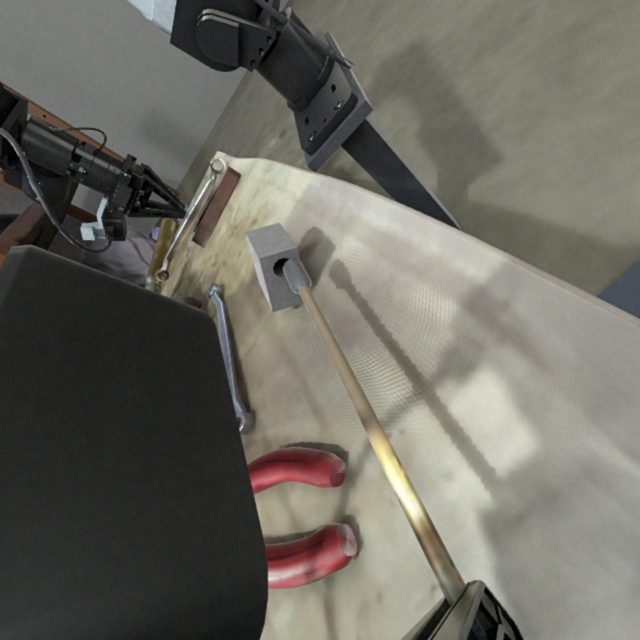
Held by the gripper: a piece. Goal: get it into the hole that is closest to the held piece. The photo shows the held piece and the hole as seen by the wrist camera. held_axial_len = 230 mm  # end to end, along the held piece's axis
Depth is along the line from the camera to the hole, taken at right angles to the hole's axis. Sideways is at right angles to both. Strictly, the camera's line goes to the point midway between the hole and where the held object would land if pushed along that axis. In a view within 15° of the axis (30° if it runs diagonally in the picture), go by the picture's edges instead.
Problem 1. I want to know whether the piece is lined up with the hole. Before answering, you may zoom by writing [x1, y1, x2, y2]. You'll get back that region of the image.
[250, 210, 350, 310]
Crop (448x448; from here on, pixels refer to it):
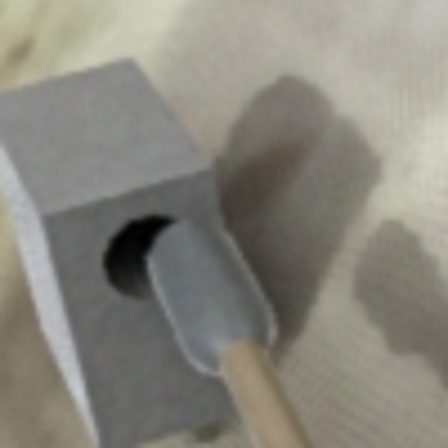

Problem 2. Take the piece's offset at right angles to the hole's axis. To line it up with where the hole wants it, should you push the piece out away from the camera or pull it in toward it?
Push out

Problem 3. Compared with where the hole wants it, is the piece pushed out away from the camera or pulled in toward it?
Pulled in

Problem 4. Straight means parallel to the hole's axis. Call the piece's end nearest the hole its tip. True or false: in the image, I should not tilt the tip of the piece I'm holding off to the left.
False

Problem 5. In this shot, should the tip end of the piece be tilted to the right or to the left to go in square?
It should be tilted to the left.

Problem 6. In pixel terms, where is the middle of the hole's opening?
(149, 257)

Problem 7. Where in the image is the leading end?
(190, 257)

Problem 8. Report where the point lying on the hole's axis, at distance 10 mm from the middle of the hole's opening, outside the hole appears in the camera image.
(168, 288)

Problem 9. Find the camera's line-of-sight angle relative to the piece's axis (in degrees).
35

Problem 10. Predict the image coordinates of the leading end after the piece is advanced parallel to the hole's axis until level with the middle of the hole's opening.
(170, 226)

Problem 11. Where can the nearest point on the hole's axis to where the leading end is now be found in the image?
(168, 289)

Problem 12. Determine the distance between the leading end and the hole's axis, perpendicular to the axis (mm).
6.2
